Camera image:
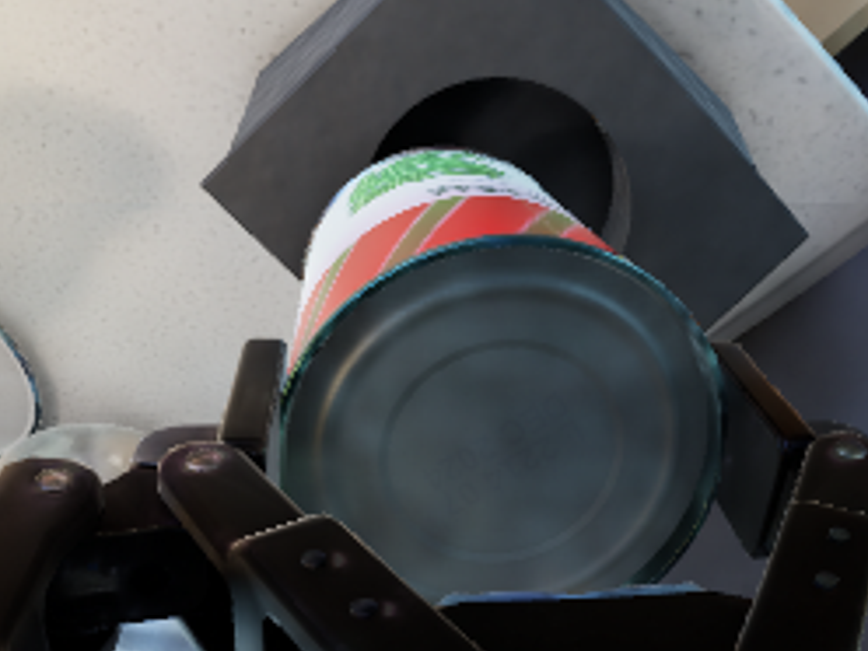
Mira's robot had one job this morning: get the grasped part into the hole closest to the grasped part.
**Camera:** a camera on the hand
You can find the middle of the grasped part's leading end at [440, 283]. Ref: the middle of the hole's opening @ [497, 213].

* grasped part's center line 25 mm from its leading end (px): [450, 310]
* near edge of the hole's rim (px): [484, 77]
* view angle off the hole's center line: 16°

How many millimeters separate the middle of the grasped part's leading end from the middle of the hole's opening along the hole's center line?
Unclear from this far: probably 20 to 49 mm. A closer look would help.
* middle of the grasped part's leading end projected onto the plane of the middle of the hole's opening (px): [441, 254]

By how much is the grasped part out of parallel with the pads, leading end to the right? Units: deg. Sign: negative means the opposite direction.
0

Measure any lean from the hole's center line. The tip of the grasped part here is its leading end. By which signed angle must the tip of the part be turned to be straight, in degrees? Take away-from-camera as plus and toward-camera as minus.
-4°

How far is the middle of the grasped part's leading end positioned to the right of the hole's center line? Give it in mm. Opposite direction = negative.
-17.7

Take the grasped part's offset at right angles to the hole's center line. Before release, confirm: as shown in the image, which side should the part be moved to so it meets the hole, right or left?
Right

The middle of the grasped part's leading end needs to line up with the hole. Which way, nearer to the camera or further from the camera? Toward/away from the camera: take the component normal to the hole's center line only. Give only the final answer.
nearer

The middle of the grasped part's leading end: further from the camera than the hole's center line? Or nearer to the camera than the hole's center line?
further
